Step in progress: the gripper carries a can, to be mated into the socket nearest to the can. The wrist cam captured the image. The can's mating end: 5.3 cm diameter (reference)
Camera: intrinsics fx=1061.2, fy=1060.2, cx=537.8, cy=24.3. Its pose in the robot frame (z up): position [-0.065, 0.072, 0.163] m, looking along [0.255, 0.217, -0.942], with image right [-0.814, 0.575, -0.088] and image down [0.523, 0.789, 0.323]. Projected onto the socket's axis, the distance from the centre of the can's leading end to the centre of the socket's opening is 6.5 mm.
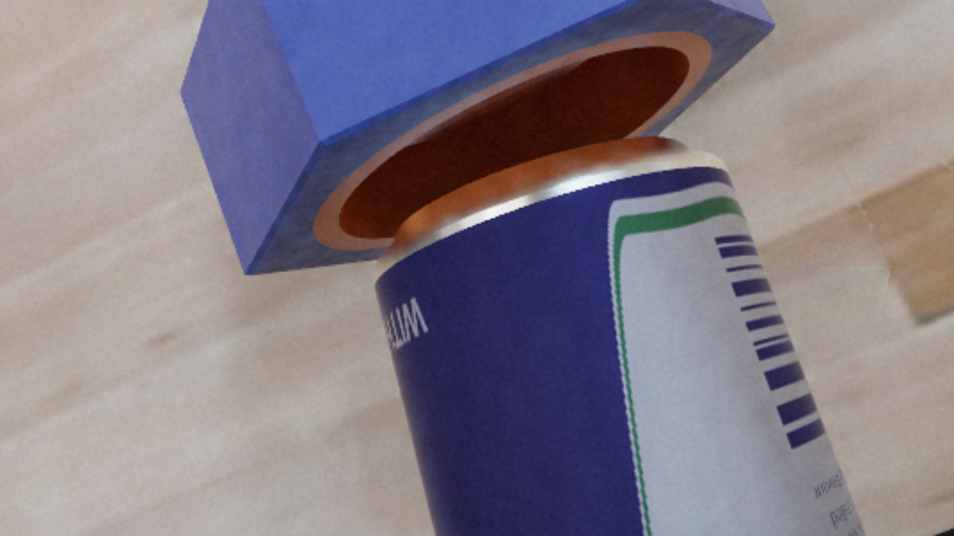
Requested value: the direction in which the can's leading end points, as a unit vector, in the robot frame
[-0.14, -0.79, -0.60]
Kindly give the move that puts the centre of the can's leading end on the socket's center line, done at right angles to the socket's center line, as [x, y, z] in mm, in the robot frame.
[-1.1, -1.9, 2.8]
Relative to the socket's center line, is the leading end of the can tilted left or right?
right
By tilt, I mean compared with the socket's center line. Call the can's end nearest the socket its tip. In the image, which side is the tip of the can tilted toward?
Right
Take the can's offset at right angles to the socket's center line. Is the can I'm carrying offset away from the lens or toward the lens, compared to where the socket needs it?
It's offset away from the lens.
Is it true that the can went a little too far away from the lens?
Yes
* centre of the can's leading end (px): (541, 193)
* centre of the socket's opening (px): (519, 149)
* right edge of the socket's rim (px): (689, 67)
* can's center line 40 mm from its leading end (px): (629, 477)
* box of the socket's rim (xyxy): [338, 47, 689, 238]
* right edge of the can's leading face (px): (689, 146)
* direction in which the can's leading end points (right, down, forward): [-0.29, -0.89, 0.36]
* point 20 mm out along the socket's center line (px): (580, 275)
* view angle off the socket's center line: 75 degrees
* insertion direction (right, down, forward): [-0.42, -0.83, 0.35]
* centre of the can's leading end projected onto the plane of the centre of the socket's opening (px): (523, 154)
